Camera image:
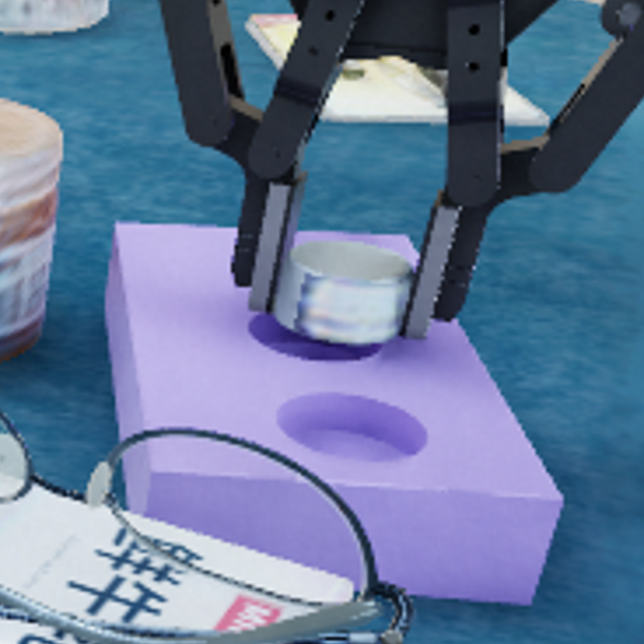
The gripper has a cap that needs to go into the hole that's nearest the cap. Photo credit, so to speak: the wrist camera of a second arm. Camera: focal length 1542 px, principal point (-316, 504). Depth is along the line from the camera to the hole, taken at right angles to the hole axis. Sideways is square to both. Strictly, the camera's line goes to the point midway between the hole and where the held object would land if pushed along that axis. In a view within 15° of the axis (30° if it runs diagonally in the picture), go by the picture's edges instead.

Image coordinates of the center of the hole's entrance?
(314, 333)
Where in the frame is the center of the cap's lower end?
(337, 320)
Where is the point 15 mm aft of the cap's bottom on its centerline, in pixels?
(347, 270)
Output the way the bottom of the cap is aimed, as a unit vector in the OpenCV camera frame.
[0.00, 0.88, 0.48]
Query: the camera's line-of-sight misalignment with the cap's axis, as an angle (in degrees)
70°
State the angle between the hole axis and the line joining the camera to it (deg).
67°
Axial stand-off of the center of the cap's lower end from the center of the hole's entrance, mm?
3.6 mm
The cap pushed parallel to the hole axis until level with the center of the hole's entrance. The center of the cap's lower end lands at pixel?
(334, 332)
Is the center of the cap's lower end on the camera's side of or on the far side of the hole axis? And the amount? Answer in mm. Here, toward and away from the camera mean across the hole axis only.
Can't tell exactly from this view: probably between 4.0 mm to the camera's side and 7.0 mm to the far side. I'd look again from closer, or from another side.
